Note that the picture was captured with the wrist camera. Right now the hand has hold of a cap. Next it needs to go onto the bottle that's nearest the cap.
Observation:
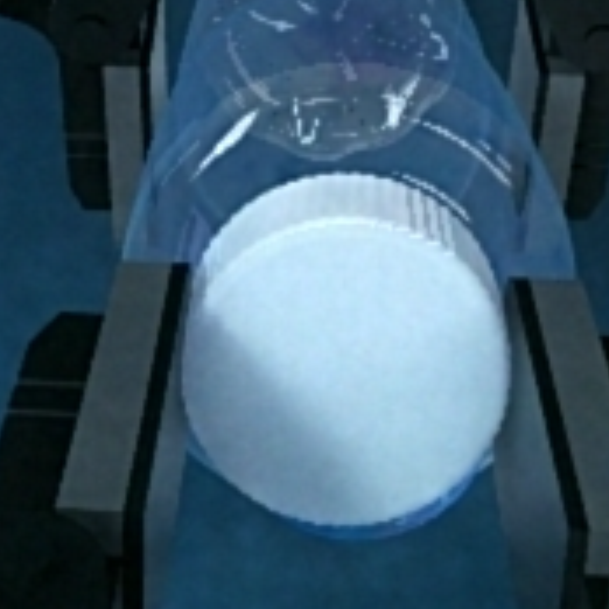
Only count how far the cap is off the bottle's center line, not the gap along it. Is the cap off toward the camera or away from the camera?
toward the camera
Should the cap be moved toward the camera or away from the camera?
away from the camera
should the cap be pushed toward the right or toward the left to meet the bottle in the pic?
toward the right
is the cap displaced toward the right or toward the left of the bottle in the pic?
toward the left
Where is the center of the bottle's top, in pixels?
(358, 417)
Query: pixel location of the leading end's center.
(343, 322)
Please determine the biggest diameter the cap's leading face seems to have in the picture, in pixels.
315 px
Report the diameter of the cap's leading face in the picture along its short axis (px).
293 px
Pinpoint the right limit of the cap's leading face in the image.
(500, 310)
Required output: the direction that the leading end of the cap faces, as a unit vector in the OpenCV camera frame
[-0.01, -0.17, 0.99]
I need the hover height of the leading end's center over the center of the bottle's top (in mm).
2.3 mm
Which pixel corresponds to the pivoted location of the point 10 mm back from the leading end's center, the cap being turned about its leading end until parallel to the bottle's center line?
(346, 367)
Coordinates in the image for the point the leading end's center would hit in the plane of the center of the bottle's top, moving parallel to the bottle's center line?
(343, 312)
